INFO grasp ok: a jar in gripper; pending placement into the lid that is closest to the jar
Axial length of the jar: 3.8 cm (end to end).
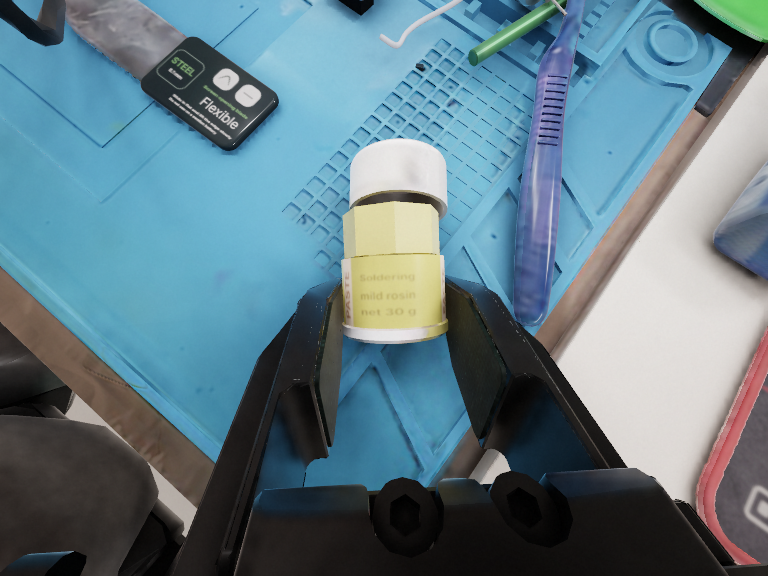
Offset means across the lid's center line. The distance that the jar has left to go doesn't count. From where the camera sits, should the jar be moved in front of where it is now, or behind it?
behind
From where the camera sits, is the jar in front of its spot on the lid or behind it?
in front
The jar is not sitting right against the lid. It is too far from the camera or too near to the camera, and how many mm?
Too near to the camera, by 9.8 mm.
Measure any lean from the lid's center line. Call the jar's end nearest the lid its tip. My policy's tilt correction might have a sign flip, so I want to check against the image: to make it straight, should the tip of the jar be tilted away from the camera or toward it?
The tip should be tilted away from the camera.
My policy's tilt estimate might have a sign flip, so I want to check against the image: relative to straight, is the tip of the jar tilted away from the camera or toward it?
The tip is tilted toward the camera.
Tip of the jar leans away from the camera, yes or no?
No
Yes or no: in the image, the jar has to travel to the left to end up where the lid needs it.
No
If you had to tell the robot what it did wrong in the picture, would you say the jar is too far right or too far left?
I'd say it's too far left.
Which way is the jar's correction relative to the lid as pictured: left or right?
Right
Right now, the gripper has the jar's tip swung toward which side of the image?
Left
